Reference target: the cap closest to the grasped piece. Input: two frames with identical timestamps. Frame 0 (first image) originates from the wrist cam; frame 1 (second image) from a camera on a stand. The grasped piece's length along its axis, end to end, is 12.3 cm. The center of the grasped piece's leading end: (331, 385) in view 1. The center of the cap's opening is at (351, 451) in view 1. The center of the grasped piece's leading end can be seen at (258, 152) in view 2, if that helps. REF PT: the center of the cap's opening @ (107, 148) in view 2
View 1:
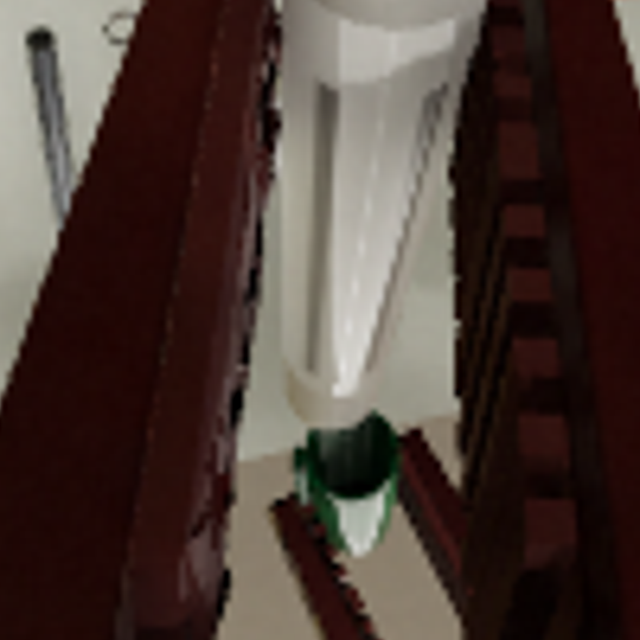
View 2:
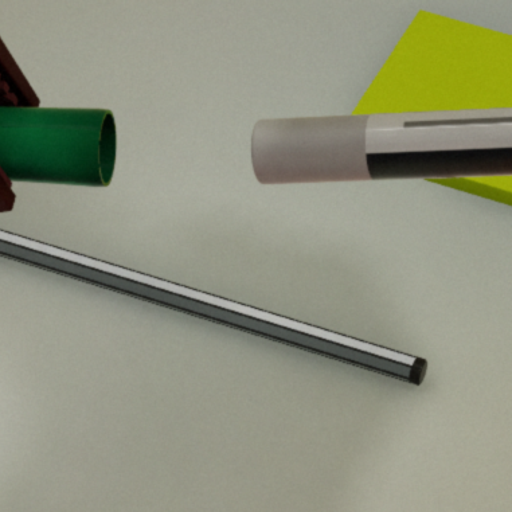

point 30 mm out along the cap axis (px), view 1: (348, 390)
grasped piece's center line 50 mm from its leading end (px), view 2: (500, 141)
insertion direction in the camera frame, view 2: [-0.98, -0.05, 0.17]
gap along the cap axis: 31.2 mm
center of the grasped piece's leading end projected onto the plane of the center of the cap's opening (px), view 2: (110, 145)
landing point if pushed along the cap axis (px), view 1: (337, 449)
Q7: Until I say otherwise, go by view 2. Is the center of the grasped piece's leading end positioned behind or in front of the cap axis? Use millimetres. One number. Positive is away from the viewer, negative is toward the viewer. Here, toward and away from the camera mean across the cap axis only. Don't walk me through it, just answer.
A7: +2.3
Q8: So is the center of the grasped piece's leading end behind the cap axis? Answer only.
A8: yes
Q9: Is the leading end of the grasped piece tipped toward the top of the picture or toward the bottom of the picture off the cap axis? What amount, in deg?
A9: down, 5°
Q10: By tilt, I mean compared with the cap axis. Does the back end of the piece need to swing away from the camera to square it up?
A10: Yes
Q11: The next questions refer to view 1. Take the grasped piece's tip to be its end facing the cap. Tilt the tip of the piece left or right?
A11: Right
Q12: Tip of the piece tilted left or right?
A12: Left
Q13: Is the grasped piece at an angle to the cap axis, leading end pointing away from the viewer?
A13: yes
